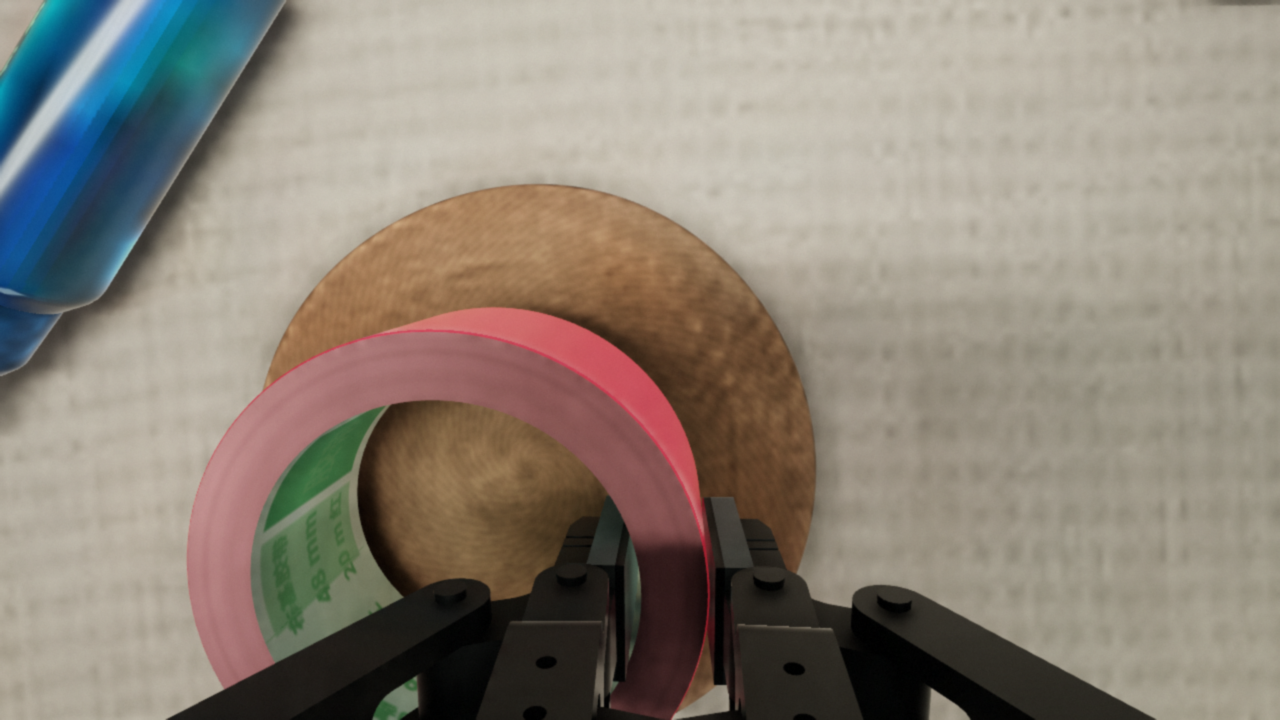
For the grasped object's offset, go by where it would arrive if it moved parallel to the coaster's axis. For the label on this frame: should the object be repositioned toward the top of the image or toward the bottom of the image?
Top
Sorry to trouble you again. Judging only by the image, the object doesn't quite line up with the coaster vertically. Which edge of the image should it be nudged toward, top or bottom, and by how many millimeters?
Top, 5.7 mm
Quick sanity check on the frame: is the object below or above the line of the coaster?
Below
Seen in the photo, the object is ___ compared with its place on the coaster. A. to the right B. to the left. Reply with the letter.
B
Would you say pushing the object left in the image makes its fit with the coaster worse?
Yes
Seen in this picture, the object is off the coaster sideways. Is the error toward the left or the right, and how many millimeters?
Toward the left, 4.7 mm
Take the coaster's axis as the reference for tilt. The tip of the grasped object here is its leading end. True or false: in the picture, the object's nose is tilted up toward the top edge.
True
